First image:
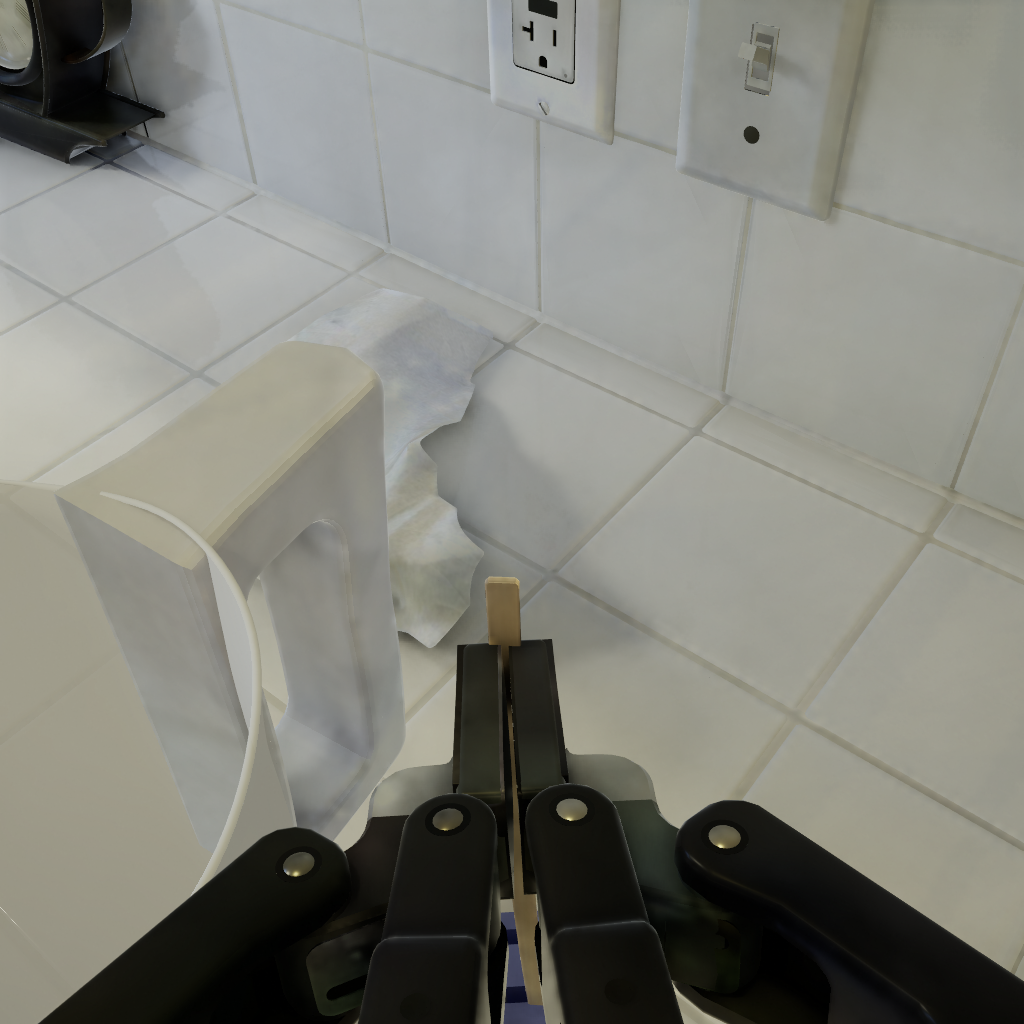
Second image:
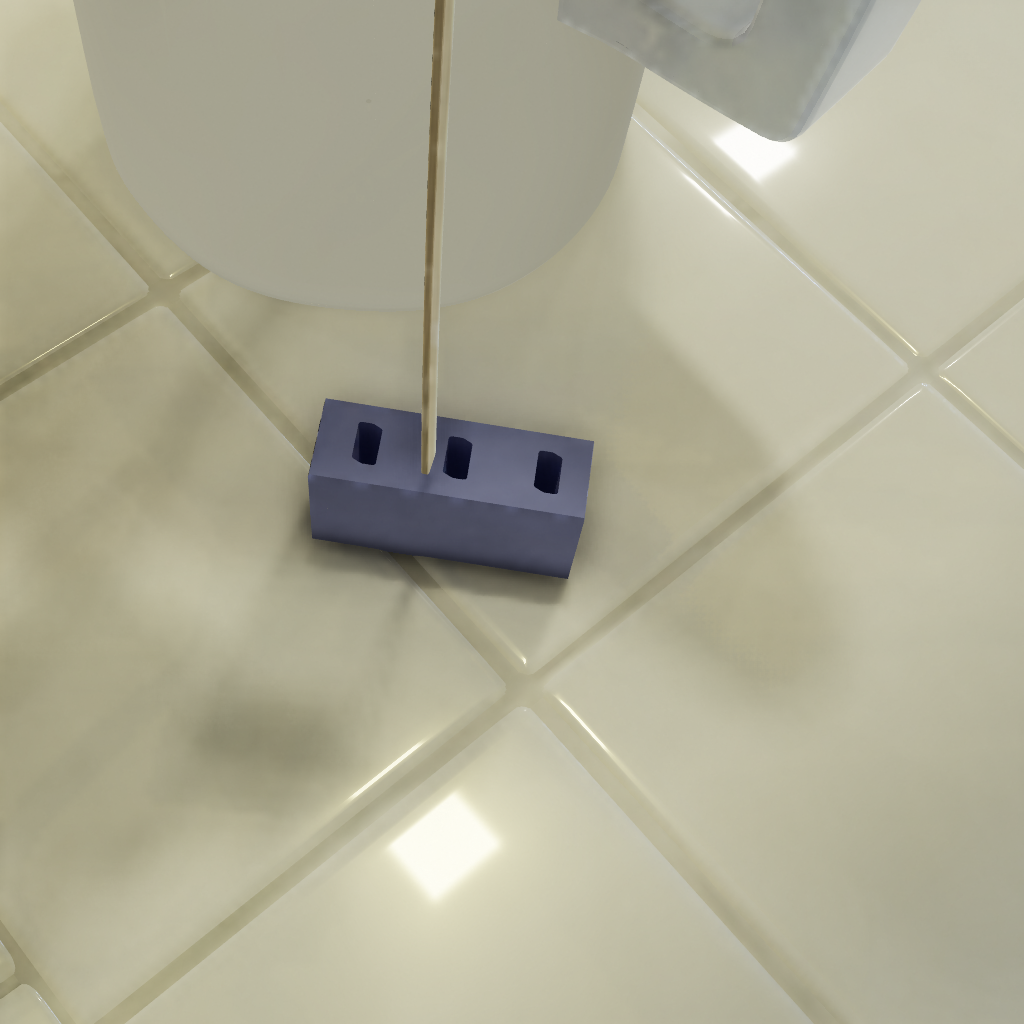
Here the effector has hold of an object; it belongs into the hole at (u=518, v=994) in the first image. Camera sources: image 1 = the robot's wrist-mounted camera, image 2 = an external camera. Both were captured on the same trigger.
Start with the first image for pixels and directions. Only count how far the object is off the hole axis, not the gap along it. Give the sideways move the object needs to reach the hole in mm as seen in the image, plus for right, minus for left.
-5.1 mm
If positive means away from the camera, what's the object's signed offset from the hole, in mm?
-4.7 mm
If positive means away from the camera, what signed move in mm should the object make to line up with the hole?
+4.7 mm
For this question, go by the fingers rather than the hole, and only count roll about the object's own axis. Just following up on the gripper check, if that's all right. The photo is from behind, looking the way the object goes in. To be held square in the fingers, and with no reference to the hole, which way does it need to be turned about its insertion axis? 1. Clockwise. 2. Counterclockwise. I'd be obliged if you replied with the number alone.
2
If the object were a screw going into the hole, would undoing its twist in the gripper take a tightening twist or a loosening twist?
It would take a loosening twist of 7 degrees.
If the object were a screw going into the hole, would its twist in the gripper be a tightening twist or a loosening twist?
It would be a tightening twist of 7 degrees.
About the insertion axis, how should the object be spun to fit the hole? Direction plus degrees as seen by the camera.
CCW 7°
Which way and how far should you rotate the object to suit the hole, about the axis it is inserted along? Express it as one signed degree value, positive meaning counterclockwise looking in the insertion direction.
+7°
